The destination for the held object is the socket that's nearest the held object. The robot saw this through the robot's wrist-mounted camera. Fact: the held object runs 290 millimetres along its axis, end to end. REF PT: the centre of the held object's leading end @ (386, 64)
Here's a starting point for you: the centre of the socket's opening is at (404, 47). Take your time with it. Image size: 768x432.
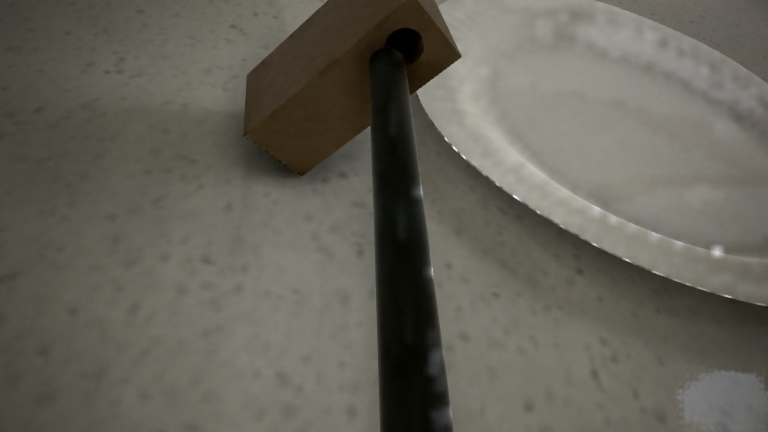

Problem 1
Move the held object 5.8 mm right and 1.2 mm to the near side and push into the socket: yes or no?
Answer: No. Tilt the held object's back end 6° right and 5° to the far side, pivoting on its leading end. Then make that move, and slide it straight in.
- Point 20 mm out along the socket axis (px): (419, 90)
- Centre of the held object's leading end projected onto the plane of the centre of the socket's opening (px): (385, 58)
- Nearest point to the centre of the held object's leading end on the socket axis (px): (406, 52)
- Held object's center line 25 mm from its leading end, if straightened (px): (403, 121)
